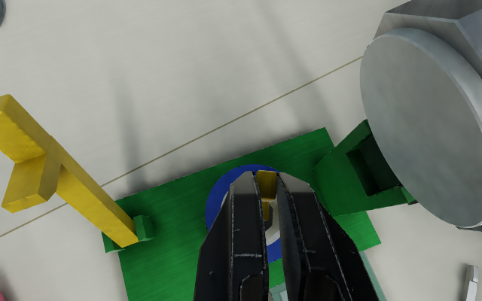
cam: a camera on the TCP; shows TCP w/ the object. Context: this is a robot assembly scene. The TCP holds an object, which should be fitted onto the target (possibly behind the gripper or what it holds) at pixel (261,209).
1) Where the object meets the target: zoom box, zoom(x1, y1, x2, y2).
zoom(220, 150, 320, 250)
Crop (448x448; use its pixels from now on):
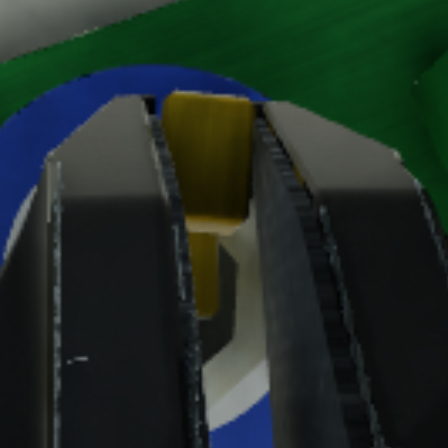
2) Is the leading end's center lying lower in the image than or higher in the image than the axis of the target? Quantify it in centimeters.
Higher, 0.56 cm
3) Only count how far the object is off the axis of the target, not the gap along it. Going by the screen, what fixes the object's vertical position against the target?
Bring it lower
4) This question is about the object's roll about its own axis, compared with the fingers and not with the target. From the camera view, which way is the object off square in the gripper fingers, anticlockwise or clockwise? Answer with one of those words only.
clockwise
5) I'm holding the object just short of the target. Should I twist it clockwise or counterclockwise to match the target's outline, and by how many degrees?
Counterclockwise, 6 degrees.
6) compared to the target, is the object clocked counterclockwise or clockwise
clockwise
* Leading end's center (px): (199, 171)
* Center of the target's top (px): (184, 266)
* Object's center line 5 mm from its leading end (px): (204, 161)
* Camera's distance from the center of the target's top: 14.4 cm
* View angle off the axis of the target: 6°
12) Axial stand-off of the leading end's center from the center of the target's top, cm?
Can't tell exactly from nearly end-on: about 2.70 to 4.20 cm. A side view would settle it.
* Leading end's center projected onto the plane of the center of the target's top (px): (178, 215)
